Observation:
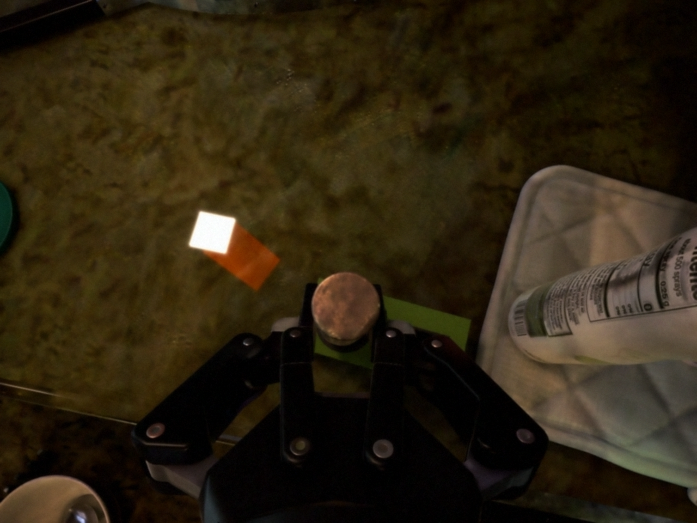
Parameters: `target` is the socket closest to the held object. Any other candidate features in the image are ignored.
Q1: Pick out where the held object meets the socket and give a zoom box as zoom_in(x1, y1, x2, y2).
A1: zoom_in(280, 290, 380, 390)
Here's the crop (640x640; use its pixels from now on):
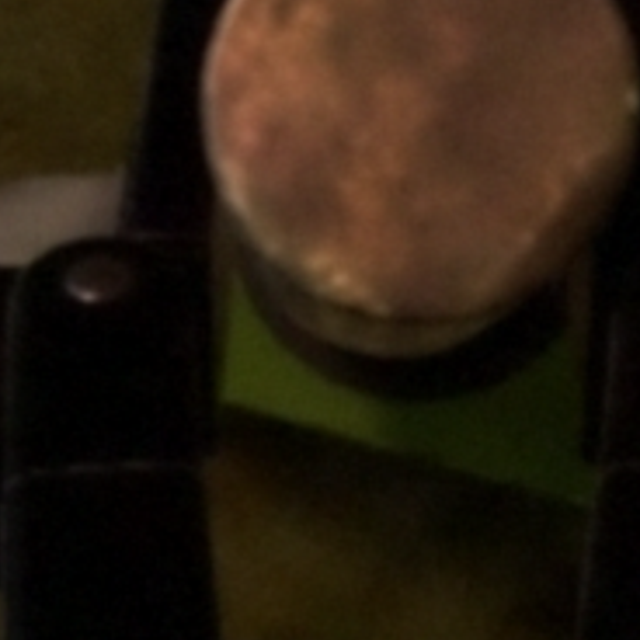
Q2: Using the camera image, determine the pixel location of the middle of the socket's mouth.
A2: (417,208)
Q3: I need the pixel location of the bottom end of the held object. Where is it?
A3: (396,200)
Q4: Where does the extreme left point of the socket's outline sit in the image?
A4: (256,208)
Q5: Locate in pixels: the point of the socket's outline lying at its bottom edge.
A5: (417,372)
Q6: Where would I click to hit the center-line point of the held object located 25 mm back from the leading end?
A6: (402,174)
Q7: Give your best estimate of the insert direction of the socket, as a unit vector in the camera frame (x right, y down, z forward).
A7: [-0.02, 0.22, 0.98]
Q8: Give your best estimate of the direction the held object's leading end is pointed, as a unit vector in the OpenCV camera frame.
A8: [-0.03, 0.23, 0.97]
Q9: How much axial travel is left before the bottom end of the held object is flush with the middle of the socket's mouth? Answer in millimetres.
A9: Hard to tell from nearly end-on: probably 0 to 20 mm. A side view would settle it.
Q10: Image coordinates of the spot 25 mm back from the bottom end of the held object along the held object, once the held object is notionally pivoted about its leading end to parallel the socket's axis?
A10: (397,177)
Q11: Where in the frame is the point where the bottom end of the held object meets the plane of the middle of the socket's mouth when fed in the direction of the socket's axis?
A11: (396,202)
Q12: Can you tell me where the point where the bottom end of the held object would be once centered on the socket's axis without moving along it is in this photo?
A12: (417,206)
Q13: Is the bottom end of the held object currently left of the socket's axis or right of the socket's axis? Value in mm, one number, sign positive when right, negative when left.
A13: -2.0
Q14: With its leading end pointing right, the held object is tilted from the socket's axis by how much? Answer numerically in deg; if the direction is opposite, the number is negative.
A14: -1
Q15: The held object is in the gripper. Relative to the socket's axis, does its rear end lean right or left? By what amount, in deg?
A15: 1° right
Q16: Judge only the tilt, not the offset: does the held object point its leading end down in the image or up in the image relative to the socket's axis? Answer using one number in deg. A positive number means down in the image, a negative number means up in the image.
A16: 0
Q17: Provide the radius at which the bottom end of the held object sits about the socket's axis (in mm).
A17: 2.1
